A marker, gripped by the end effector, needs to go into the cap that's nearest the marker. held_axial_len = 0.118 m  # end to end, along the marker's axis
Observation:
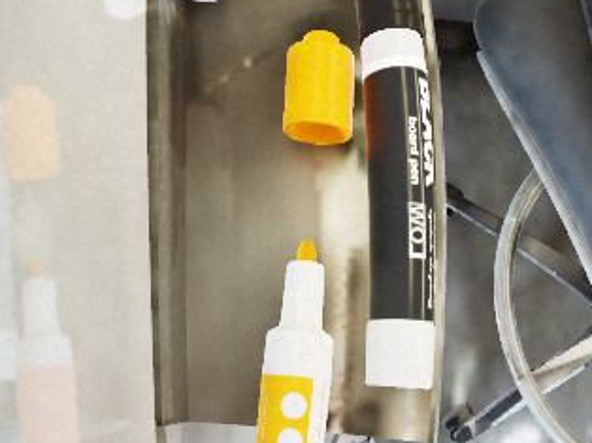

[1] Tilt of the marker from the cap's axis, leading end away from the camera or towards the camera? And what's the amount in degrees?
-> 5° away

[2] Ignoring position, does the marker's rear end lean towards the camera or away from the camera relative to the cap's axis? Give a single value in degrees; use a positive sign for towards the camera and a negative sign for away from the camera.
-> 5

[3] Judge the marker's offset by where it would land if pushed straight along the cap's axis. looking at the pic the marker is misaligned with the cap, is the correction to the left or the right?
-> to the right

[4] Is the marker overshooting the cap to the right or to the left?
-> left

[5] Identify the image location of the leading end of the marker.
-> [307, 241]

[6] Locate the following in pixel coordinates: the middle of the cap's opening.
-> [317, 132]

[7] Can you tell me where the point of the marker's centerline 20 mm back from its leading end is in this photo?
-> [301, 316]

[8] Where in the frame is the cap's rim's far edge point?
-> [316, 142]

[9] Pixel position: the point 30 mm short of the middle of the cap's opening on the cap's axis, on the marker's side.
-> [310, 239]

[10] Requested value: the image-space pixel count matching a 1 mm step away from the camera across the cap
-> 1.3

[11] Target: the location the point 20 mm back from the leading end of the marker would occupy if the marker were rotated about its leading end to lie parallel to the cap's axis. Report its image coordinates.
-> [301, 317]

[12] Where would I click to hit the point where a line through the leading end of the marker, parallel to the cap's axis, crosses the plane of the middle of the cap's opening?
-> [314, 132]

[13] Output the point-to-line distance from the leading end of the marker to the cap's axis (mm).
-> 0.7
